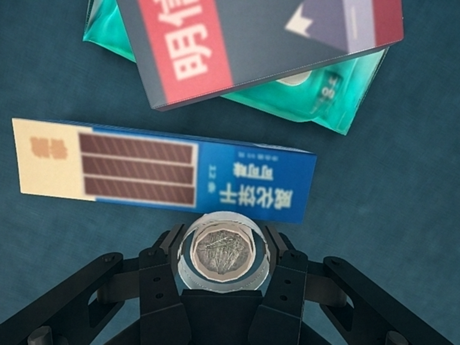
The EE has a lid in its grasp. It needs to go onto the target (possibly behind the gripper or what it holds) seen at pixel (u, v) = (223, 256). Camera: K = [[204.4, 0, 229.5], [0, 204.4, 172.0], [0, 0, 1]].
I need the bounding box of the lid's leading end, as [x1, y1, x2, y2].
[182, 211, 265, 284]
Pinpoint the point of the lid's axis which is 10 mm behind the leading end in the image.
x=223, y=259
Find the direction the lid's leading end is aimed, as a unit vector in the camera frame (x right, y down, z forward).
[-0.02, -0.25, 0.97]
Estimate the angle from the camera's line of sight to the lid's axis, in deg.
35°
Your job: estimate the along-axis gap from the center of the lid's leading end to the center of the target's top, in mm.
27 mm
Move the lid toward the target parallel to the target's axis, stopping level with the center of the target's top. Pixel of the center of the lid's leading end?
x=224, y=230
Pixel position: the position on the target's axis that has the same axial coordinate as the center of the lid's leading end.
x=222, y=279
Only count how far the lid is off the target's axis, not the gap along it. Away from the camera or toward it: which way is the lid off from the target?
toward
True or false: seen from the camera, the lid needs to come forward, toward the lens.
False
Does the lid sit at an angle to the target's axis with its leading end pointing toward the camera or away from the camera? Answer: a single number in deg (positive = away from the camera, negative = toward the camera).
-2
